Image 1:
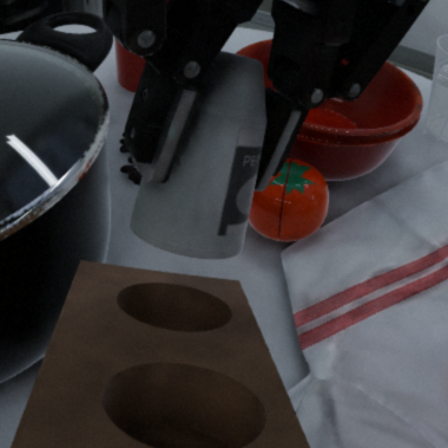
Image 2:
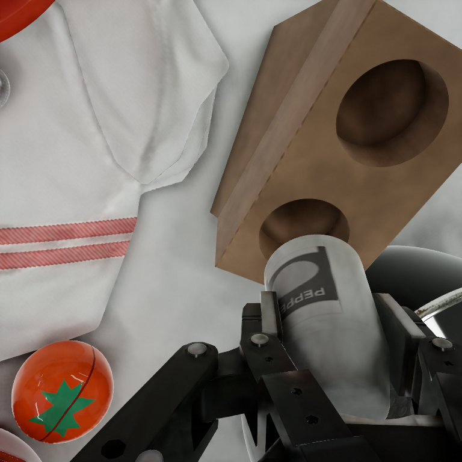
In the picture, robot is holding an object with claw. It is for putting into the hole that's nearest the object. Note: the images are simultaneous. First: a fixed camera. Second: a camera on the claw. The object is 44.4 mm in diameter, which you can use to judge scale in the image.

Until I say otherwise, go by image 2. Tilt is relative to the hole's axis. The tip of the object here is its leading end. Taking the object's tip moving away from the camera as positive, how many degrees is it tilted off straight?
5°

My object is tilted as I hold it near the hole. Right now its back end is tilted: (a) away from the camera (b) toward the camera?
b
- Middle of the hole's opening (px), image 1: (174, 305)
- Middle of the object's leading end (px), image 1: (186, 235)
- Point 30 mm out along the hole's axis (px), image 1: (186, 234)
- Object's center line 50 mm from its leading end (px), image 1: (215, 108)
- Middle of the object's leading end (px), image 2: (312, 275)
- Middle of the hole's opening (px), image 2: (303, 237)
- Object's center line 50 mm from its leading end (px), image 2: (332, 361)
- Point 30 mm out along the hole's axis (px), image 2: (313, 276)
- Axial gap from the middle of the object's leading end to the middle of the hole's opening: 29.4 mm
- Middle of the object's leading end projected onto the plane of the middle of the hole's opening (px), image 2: (303, 237)
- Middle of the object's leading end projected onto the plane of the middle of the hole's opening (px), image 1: (174, 305)

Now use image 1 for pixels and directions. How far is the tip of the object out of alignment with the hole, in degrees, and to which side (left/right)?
4 degrees, left

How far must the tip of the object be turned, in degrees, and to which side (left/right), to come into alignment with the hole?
4 degrees, right

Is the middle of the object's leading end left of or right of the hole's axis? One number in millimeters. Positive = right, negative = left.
0.0
